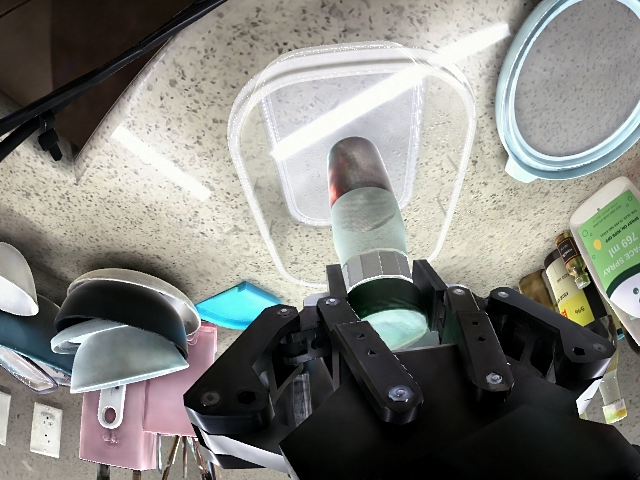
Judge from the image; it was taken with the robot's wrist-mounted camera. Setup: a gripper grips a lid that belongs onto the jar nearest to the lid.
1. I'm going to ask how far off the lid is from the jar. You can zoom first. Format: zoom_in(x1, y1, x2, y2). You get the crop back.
zoom_in(310, 240, 440, 370)
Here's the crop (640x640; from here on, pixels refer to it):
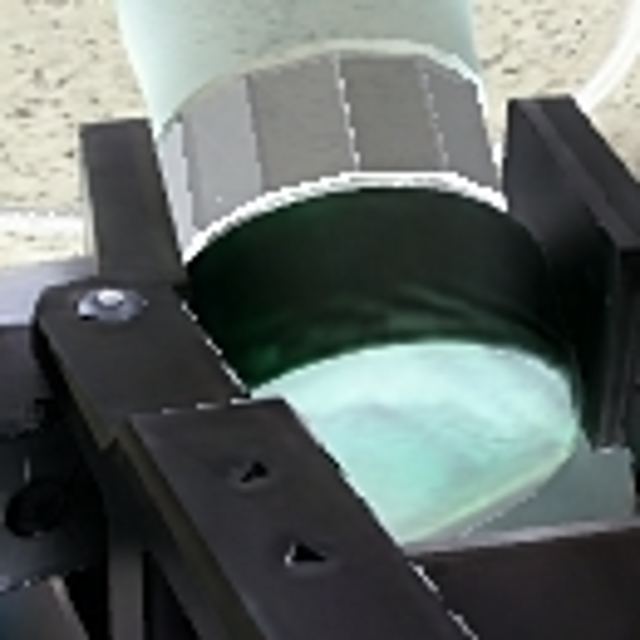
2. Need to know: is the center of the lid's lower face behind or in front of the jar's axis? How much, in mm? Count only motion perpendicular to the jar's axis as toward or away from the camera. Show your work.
Leading end at [351, 318], jar at [345, 255]
Gap along the axis ≈ 8.5 mm
Pushed straight on, it lands at [338, 244]
Its miss has a component of 12.4 px toward the viewer
Scale that way ≈ 4.14 px/mm
Offset = 12.4 / 4.14 = 3.0 mm
Answer: 3.0 mm in front
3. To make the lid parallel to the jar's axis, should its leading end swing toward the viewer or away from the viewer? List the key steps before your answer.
If it were straight, the lid would be seen about 67° from end-on
It's seen about 54° from end-on
Its back end leans 67 - 54 = 13° toward the viewer, so its leading end points away from the viewer
Answer: Toward
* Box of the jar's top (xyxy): [177, 169, 510, 327]
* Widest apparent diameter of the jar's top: 339 px
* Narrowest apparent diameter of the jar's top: 146 px
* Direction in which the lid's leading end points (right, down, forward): [-0.04, -0.67, 0.74]
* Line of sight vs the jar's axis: 65°
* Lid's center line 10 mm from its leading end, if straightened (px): [368, 409]
